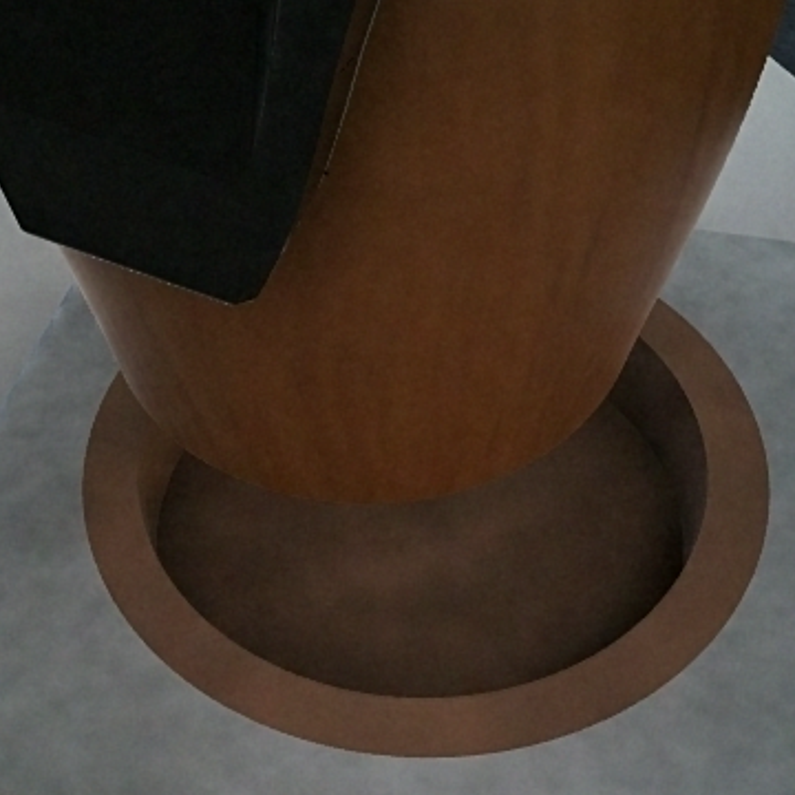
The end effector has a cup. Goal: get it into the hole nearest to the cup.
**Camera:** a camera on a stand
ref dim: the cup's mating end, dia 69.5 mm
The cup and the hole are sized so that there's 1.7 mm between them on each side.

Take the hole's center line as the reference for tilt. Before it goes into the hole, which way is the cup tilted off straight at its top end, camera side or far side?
Camera side
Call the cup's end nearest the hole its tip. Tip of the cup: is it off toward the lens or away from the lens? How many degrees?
Away from the lens, 1.6°
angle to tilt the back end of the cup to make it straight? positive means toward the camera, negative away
-1.6°
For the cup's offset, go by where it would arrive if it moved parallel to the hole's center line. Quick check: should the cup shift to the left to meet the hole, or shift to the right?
It should shift to the right.
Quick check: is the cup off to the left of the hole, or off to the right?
It's off to the left.
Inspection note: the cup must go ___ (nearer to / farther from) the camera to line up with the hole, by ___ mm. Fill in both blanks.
Nearer to, 12.3 mm
